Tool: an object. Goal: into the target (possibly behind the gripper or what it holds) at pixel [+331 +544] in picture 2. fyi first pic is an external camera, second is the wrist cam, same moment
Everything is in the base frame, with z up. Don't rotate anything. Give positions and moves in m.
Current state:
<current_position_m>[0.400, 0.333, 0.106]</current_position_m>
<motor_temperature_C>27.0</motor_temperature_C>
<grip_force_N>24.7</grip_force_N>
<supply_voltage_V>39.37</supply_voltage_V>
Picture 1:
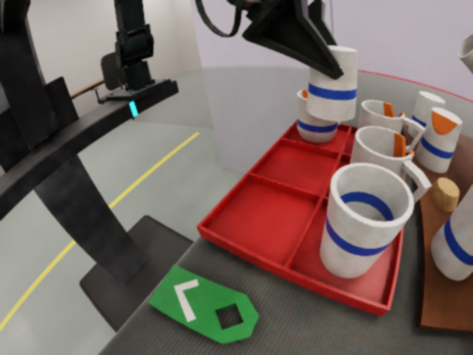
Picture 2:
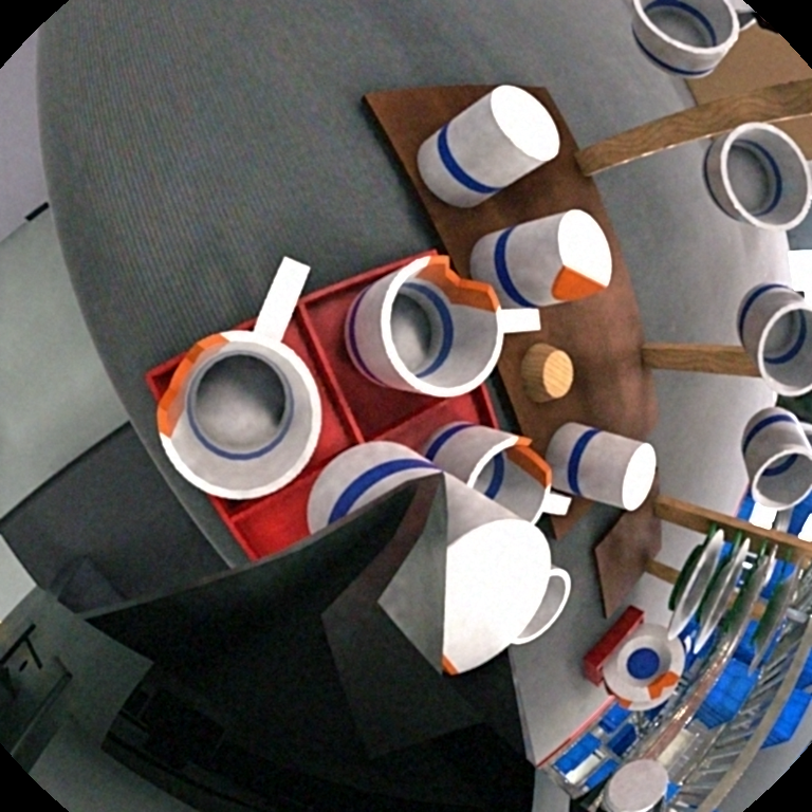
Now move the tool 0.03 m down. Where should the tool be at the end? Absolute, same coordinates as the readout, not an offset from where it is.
[0.400, 0.333, 0.076]
